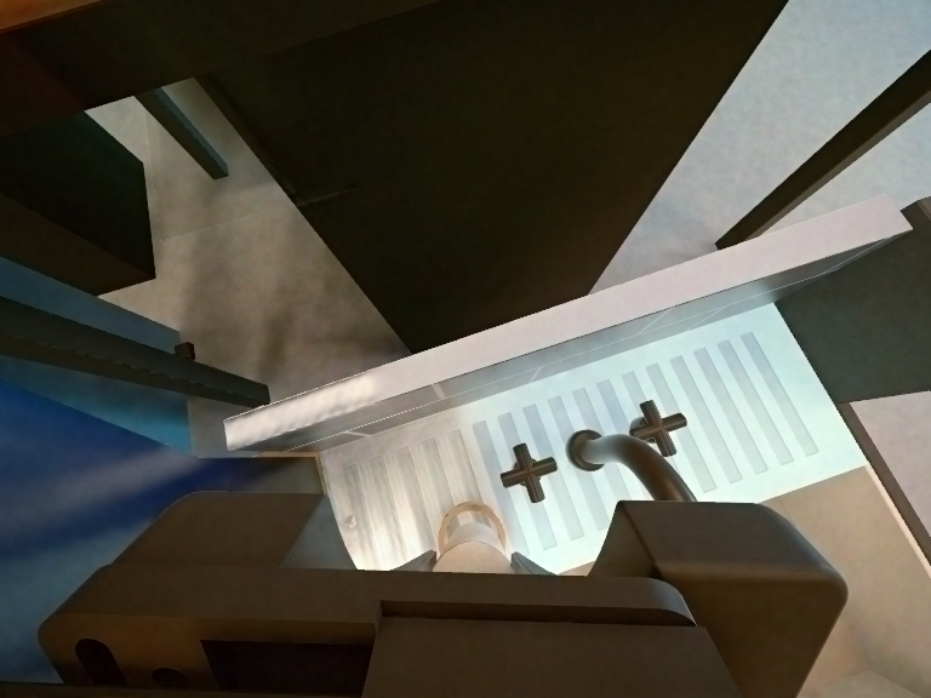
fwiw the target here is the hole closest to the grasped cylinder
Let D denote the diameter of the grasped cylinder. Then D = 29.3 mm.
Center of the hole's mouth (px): (471, 540)
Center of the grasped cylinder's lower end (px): (474, 552)
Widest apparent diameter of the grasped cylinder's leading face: 62 px
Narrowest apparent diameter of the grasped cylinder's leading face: 55 px
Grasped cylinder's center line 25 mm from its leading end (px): (474, 559)
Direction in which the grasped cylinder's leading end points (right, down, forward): [0.02, 0.35, 0.94]
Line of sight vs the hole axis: 11°
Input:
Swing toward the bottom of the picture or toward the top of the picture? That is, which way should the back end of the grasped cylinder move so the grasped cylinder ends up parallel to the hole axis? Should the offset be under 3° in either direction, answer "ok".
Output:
Down
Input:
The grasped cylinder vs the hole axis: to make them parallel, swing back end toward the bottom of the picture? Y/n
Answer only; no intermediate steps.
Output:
Yes
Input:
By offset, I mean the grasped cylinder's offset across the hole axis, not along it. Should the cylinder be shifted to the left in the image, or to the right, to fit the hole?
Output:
It should be shifted to the left.
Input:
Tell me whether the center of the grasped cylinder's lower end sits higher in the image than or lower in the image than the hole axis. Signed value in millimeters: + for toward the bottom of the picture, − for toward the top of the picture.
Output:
+1.3
